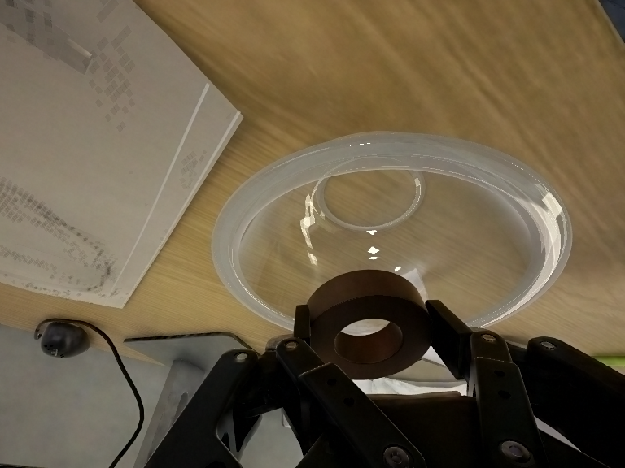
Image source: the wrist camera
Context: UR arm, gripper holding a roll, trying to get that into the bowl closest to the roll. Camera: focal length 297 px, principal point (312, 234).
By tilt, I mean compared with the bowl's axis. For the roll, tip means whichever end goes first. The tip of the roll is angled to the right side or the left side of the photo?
It is angled to the left side.

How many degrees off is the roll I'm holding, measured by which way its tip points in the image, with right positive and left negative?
-9°

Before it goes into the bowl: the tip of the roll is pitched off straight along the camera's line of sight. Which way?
Away from the lens

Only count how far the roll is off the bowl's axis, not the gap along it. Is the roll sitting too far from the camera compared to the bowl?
Yes

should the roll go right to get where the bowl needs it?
yes

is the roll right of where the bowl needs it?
no

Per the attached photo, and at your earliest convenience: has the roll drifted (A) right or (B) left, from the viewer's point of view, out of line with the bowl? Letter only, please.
B
